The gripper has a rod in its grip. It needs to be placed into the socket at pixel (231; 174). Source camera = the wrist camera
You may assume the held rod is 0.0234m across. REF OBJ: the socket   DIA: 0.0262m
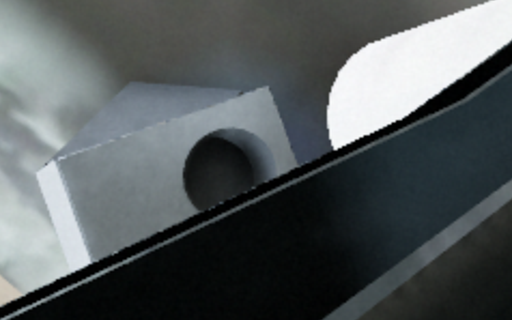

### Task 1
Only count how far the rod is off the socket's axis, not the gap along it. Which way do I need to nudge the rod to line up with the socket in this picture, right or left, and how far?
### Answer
Right, 16.8 mm
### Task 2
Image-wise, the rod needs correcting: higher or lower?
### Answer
Higher
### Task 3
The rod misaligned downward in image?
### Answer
Yes
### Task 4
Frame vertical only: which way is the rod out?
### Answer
Toward the bottom
